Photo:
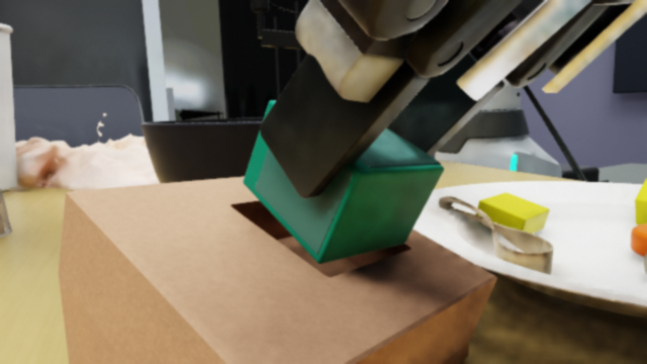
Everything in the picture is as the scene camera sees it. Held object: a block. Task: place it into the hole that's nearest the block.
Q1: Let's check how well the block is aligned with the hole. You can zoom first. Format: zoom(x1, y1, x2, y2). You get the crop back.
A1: zoom(170, 34, 500, 364)
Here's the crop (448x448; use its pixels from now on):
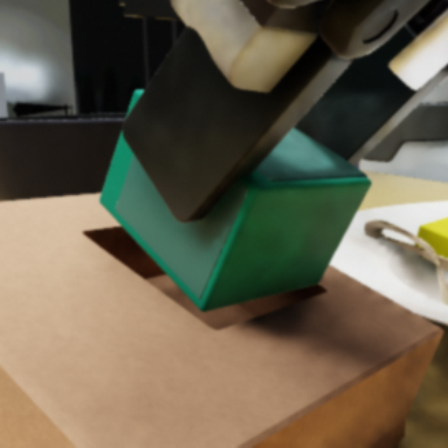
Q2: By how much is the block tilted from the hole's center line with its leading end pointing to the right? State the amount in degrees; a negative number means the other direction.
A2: -6
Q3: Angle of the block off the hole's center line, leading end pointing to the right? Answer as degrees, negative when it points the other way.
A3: -6
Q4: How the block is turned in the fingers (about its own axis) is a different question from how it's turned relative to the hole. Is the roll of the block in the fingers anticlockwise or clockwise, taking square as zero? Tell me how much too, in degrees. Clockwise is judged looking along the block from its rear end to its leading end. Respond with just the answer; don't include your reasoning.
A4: 6° clockwise
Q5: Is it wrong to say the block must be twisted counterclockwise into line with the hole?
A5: No
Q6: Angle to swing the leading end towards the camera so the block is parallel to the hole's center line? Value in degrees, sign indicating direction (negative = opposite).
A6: 6
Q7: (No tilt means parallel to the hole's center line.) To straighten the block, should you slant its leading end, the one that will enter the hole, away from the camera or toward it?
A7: toward
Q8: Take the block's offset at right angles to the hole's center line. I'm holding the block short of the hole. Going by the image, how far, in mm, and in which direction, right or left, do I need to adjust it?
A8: 1 mm, right
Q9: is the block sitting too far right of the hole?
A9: no
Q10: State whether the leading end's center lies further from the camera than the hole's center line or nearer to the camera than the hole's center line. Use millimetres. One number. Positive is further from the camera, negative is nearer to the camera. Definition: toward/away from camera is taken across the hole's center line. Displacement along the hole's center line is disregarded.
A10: 0
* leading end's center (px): (209, 244)
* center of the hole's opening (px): (207, 262)
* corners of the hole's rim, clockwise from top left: (79, 231), (202, 214), (330, 290), (215, 331)
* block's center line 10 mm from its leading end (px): (226, 202)
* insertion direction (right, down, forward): [-0.26, 0.91, 0.32]
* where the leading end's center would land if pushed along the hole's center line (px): (204, 261)
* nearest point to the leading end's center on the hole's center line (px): (212, 244)
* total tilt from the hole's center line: 9°
